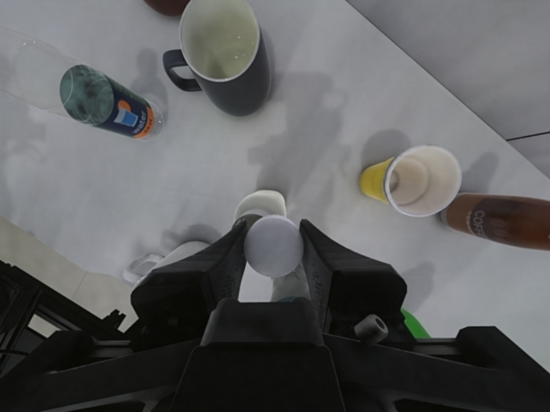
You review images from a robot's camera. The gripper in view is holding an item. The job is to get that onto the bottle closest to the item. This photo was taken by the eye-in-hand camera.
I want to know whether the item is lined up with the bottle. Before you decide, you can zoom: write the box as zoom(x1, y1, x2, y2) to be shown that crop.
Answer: zoom(200, 160, 340, 300)
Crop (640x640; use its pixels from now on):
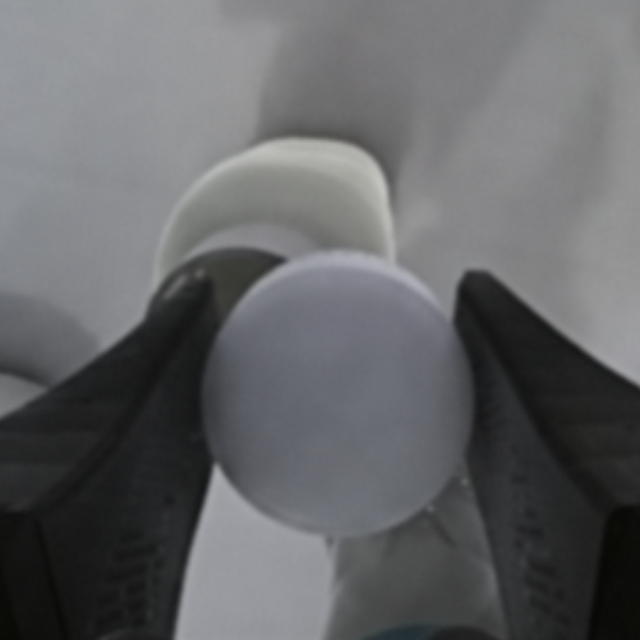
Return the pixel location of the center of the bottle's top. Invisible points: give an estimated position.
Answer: [241, 345]
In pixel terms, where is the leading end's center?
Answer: [339, 370]
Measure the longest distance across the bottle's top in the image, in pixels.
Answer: 203
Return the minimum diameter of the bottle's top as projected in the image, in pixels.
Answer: 191
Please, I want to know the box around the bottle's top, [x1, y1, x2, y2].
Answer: [141, 246, 341, 440]
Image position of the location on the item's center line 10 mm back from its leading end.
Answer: [338, 389]
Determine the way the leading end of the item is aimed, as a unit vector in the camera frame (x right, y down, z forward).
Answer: [0.01, -0.05, 1.00]
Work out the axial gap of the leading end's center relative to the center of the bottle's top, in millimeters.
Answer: 3
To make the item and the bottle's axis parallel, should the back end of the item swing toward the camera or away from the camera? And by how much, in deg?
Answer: 6° away
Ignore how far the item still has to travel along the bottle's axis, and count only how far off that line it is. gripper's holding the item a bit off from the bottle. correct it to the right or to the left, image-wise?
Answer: to the left
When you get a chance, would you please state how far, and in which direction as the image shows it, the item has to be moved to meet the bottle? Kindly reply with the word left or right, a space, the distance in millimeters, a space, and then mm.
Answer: left 17 mm
